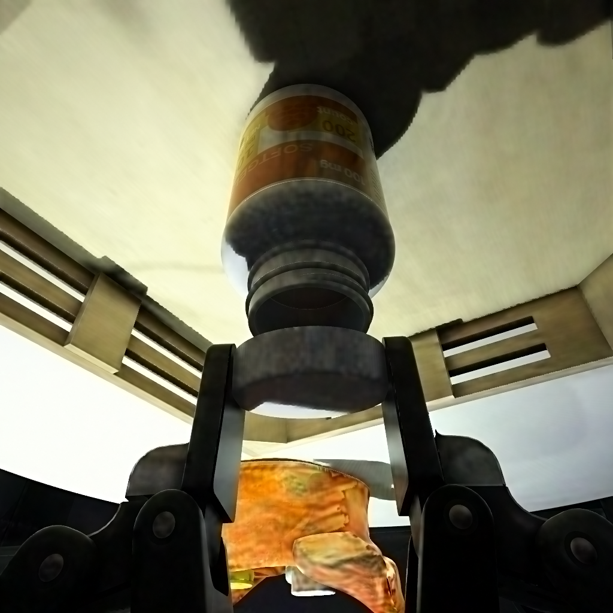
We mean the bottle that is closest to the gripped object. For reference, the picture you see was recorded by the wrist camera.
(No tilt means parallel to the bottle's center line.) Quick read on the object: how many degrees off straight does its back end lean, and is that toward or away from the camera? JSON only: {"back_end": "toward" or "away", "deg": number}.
{"back_end": "away", "deg": 11.9}

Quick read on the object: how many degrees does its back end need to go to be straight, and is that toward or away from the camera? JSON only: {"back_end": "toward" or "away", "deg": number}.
{"back_end": "toward", "deg": 11.9}
